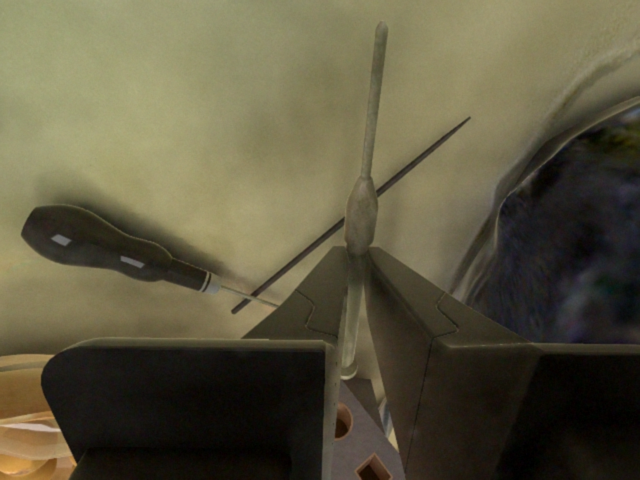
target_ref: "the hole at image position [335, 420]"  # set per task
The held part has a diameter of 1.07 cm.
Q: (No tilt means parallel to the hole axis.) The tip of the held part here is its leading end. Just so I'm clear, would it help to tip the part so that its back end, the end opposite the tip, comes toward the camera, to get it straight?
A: Yes
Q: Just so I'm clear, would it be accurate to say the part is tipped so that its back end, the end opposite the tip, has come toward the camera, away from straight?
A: No
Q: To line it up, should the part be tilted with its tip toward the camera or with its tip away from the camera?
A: Tilt it 10° with its tip away from the camera.
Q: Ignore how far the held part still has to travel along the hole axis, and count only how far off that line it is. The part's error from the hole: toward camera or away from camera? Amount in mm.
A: Away from camera, 12.7 mm.
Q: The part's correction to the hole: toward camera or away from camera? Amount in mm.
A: Toward camera, 12.7 mm.
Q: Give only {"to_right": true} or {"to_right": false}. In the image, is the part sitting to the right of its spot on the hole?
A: {"to_right": true}
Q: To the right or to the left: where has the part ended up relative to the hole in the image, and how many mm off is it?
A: To the right, 1.5 mm
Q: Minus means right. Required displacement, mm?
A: 1.5 mm
